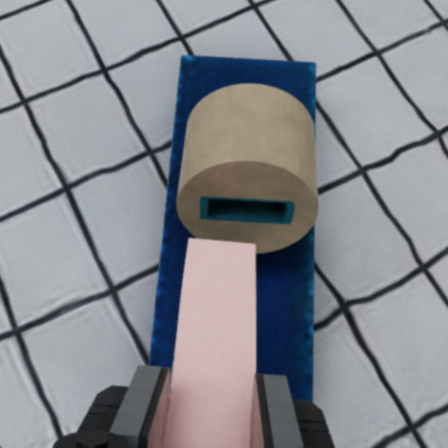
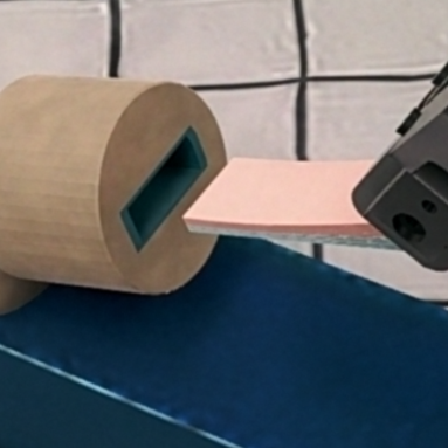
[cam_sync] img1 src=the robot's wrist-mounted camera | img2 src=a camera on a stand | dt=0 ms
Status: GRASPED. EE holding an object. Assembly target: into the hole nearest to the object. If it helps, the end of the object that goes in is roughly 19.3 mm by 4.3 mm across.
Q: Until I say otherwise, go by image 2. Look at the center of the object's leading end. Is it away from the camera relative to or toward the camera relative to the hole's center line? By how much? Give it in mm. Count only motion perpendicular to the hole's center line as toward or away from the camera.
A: toward, 9 mm
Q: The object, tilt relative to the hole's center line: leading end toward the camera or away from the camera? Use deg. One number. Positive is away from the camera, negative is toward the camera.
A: +3
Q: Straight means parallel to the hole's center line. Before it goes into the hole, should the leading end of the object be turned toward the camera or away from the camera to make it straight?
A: toward
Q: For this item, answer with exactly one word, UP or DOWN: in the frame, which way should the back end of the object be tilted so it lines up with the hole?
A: DOWN
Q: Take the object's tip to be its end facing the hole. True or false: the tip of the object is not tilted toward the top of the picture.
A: True
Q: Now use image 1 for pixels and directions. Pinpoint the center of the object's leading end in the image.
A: x=222, y=244
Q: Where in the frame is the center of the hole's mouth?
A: x=246, y=210
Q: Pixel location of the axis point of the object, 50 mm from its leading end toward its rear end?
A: x=209, y=408
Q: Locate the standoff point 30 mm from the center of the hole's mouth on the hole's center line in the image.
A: x=243, y=292
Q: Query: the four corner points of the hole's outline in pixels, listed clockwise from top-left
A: x=207, y=198, x=287, y=203, x=285, y=222, x=207, y=217
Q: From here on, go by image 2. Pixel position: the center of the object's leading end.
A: x=211, y=194
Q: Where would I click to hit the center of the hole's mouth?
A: x=165, y=188
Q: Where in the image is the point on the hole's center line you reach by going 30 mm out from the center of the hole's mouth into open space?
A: x=287, y=198
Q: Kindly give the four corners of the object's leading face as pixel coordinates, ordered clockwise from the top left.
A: x=231, y=157, x=239, y=171, x=189, y=232, x=182, y=217
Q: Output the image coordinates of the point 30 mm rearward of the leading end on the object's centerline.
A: x=335, y=197
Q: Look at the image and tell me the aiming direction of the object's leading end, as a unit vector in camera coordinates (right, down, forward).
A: [-0.74, 0.00, 0.68]
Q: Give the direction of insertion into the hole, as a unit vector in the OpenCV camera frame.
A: [-0.76, -0.05, 0.64]
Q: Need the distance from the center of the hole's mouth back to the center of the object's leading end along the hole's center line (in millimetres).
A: 18 mm
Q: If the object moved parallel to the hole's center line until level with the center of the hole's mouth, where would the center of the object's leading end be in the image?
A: x=138, y=187
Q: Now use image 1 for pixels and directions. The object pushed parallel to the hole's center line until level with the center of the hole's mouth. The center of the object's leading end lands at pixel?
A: x=225, y=196
